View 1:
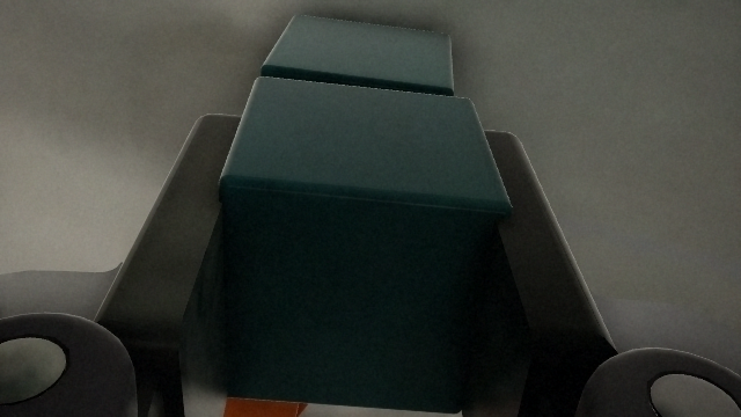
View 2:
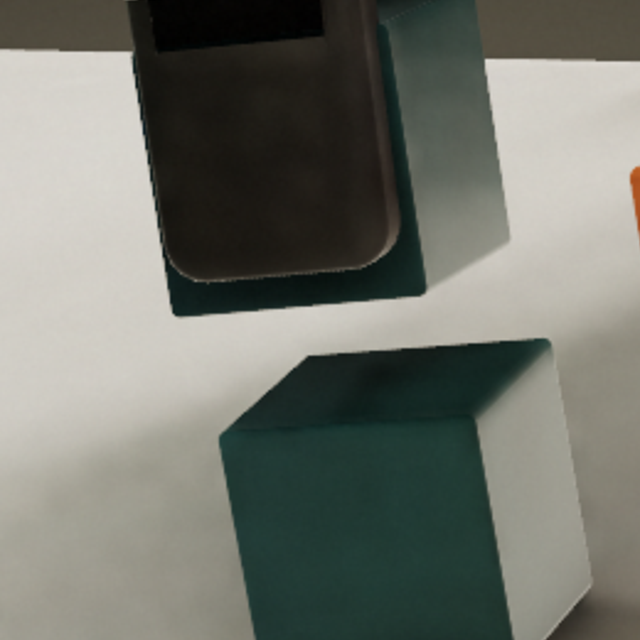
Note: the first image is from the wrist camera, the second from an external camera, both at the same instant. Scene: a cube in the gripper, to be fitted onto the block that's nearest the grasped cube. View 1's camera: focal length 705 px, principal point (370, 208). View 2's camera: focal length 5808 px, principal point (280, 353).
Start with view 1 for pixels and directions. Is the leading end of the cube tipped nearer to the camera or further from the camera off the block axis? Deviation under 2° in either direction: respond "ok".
ok
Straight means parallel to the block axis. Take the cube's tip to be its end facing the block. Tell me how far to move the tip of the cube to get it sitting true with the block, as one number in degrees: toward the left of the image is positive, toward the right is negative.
-5°
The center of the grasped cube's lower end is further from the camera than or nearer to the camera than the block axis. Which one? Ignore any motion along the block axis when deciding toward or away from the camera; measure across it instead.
Nearer
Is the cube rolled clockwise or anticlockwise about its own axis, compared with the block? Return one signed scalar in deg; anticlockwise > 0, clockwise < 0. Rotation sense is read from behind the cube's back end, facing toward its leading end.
-1
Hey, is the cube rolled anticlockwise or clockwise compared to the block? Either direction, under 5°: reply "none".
none
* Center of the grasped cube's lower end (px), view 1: (354, 182)
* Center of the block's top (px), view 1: (348, 165)
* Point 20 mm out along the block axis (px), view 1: (330, 245)
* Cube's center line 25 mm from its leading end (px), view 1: (352, 308)
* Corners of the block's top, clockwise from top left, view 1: (258, 64), (456, 89), (427, 253), (254, 230)
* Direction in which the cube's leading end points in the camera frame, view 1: [-0.02, -0.51, 0.86]
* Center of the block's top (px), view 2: (385, 384)
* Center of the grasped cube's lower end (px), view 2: (344, 282)
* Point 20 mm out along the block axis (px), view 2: (350, 180)
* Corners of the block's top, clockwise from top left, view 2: (212, 435), (303, 353), (554, 334), (473, 416)
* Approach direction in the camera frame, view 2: [0.17, 0.95, 0.25]
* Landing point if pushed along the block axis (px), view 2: (361, 381)
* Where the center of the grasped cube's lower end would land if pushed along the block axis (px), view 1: (361, 147)
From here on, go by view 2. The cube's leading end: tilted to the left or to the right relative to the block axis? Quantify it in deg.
Left, 1°
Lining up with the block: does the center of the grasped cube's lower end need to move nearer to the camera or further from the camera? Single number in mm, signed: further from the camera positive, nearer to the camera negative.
-2.5
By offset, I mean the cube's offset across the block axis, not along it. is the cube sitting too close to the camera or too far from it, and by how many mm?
too far from the camera, 2.5 mm
